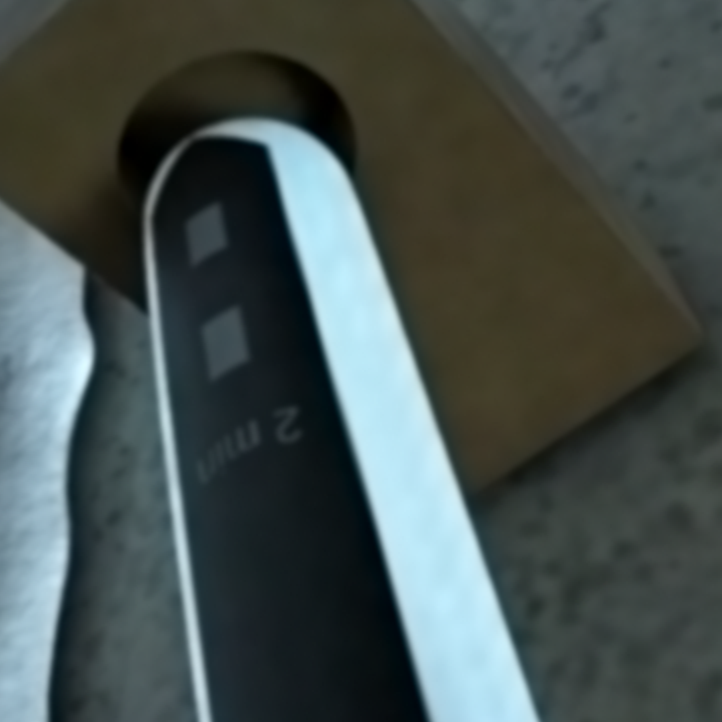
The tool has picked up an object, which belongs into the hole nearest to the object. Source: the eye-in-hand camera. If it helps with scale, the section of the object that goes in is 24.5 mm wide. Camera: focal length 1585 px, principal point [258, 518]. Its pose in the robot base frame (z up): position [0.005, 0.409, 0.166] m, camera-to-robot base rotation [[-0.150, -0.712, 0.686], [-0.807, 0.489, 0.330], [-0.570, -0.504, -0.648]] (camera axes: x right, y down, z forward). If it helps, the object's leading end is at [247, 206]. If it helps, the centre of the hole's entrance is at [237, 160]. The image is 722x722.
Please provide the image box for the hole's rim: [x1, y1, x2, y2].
[116, 50, 356, 260]
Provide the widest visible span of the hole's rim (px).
242
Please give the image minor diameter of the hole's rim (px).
207
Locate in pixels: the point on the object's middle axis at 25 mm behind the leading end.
[274, 332]
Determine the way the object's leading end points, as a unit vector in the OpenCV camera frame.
[-0.11, -0.65, 0.75]
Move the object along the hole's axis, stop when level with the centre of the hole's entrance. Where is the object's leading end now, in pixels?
[239, 172]
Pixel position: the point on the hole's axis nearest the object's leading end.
[246, 195]
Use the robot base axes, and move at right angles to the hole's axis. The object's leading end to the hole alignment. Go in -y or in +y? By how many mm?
0.8 mm -y
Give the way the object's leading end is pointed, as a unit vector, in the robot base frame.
[1.00, 0.02, -0.09]
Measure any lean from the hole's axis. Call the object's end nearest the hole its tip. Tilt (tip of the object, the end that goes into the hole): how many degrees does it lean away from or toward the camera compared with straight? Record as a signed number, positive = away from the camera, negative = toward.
5°
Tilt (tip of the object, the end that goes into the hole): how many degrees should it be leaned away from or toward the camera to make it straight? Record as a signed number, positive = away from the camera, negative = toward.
-5°
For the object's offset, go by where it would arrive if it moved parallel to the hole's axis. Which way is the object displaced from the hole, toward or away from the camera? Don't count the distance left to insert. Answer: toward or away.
away
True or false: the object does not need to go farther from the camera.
True
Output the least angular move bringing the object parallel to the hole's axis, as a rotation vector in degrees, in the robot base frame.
[0, -5, -1]
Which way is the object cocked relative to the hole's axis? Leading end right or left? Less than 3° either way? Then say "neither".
neither
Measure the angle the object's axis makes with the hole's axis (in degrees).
5
